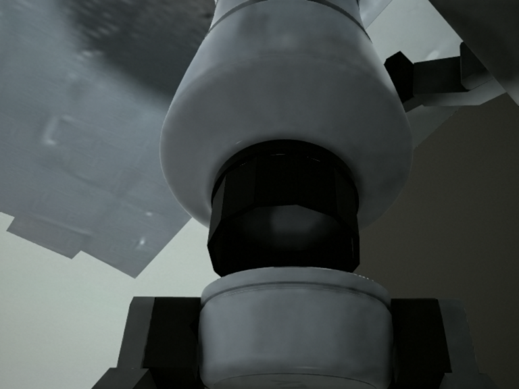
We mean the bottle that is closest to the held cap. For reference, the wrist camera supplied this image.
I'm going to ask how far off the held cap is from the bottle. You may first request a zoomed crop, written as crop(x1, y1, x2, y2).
crop(160, 70, 460, 370)
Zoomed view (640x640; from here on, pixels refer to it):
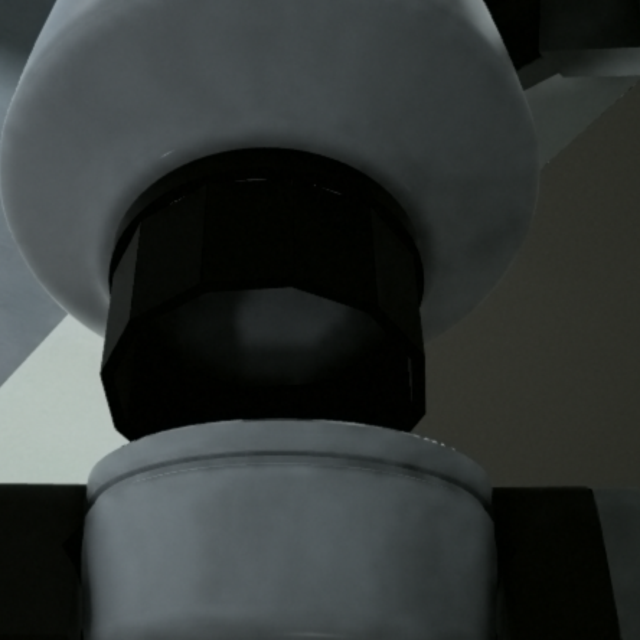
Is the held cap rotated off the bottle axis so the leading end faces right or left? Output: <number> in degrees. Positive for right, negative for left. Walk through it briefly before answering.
Leading end at x=287, y=489
10 mm back along its center line: x=287, y=588
If it were straight, that would be at x=288, y=574
The difference has a component of 0.7 px left
At about 10.46 px/mm, that's 0.7 / 10.46 = 0.1 mm
Its tail end leans asin(0.1 / 10) = 1° that way, so its leading end points right
Answer: +1
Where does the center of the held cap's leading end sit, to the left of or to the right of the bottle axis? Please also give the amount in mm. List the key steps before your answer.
Leading end at x=287, y=489, bottle at x=263, y=393
Gap along the axis ≈ 10.3 mm
Pushed straight on, it lands at x=287, y=410
Its miss has a component of 23.6 px right
Scale that way ≈ 9.48 px/mm
Offset = 23.6 / 9.48 = 2.5 mm
Answer: 2.5 mm right
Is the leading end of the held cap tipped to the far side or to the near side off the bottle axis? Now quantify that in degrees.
19 degrees to the near side
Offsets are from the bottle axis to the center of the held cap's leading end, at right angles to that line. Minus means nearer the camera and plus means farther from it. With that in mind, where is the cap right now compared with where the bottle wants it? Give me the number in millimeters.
+2.7 mm
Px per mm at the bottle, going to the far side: 6.3
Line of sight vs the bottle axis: 49 degrees
